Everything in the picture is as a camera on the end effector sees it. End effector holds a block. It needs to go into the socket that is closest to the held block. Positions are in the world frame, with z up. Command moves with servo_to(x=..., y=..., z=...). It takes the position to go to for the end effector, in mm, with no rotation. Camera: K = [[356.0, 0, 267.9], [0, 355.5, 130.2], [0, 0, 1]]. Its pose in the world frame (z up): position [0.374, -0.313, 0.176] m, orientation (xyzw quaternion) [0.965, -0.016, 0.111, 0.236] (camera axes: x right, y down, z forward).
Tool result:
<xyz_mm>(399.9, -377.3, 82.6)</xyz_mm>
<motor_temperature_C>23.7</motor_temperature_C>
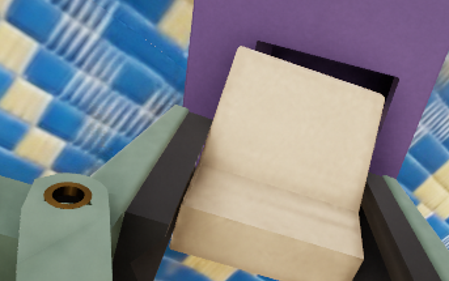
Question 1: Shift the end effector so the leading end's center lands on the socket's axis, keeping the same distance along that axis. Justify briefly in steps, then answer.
Now at (399.9, -377.3, 82.6)
Move by (3.4, -0.3, 2.1)
x: 399.9 + 3.4 = 403.3
y: -377.3 - 0.3 = -377.6
z: 82.6 + 2.1 = 84.7
So: servo_to(x=403.3, y=-377.6, z=84.7)
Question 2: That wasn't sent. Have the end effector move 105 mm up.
servo_to(x=399.9, y=-377.3, z=187.6)
